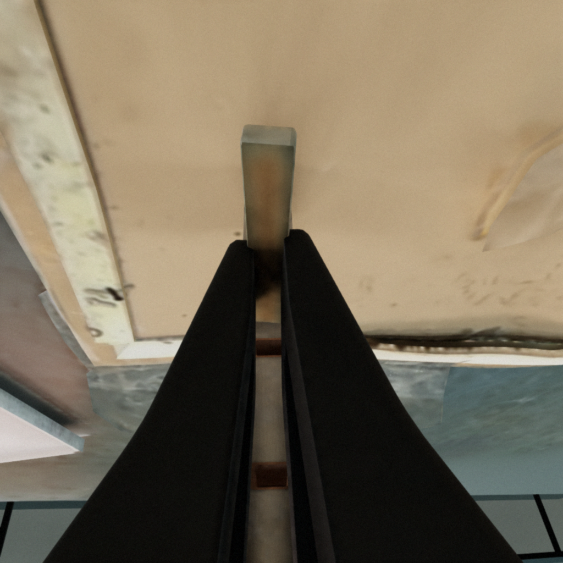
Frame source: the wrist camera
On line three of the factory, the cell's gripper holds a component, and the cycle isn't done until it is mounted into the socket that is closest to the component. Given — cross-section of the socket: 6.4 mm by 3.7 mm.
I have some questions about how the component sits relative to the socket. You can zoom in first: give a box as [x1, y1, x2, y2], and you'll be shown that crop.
[140, 150, 370, 380]
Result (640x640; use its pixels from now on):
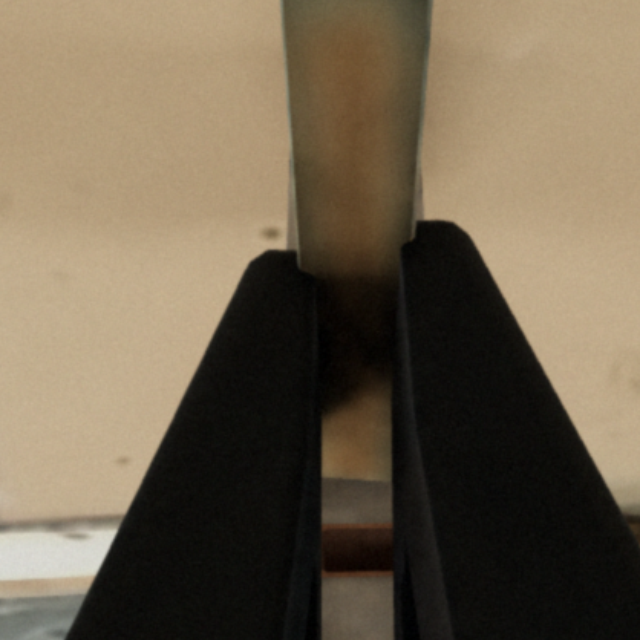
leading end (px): (355, 462)
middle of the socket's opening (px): (361, 549)
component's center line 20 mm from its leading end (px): (356, 303)
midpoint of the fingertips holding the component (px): (355, 310)
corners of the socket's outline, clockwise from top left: (319, 529), (402, 527), (404, 570), (318, 572)
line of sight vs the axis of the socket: 28 degrees
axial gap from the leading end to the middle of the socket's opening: 11.9 mm

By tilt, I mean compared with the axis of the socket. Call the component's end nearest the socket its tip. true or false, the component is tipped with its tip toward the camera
false

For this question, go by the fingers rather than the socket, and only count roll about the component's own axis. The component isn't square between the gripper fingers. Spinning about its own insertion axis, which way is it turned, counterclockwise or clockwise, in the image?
clockwise

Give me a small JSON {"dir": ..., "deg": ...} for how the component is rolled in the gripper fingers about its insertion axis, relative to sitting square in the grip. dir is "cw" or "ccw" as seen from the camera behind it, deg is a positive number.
{"dir": "cw", "deg": 5}

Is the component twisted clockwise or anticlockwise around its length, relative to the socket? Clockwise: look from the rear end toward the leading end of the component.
clockwise

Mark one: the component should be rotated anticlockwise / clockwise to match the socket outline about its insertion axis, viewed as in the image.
anticlockwise
